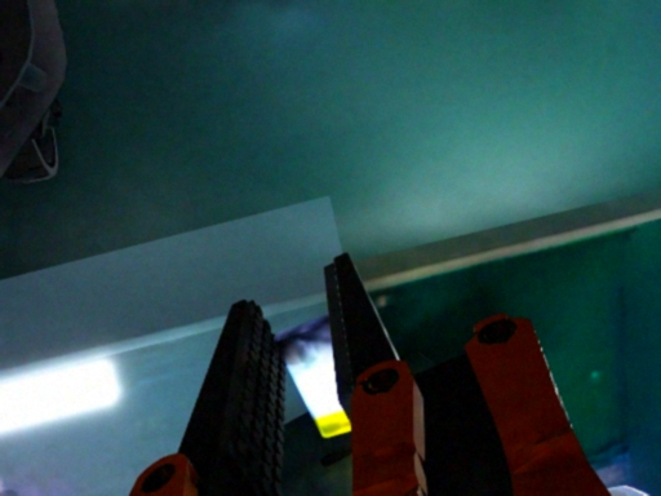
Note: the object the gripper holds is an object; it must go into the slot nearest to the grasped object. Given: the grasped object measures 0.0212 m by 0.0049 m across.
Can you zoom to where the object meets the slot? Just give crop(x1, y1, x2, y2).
crop(230, 266, 460, 496)
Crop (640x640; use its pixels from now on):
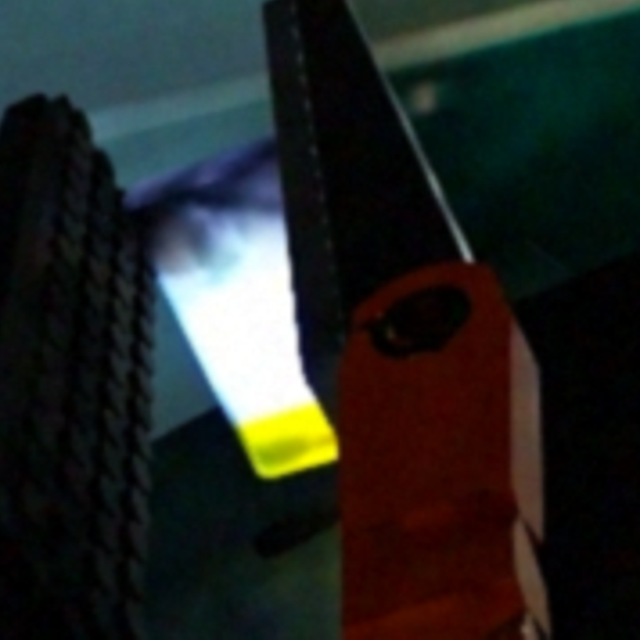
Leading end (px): (356, 448)
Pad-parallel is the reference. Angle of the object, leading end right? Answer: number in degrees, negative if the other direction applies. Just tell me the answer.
0
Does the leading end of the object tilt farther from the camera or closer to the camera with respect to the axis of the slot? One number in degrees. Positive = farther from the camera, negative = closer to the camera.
-4
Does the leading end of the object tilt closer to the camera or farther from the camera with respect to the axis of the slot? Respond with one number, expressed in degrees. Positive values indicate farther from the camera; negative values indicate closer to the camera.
-4
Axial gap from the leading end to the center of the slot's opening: 5.8 mm
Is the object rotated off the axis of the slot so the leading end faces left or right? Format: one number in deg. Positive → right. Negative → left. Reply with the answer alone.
1
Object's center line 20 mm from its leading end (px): (270, 276)
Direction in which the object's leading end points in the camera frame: [0.43, 0.89, 0.18]
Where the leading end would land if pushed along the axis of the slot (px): (378, 495)
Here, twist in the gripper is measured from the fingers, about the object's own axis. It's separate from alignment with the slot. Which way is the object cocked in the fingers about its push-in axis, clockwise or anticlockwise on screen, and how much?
clockwise, 14°
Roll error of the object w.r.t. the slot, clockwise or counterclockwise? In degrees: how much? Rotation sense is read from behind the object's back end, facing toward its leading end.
30° clockwise
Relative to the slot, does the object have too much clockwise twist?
Yes.
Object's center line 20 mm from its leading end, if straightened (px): (276, 278)
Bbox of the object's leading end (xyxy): [258, 408, 455, 488]
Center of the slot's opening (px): (352, 496)
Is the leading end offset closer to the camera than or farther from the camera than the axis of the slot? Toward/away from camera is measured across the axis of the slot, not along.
Closer
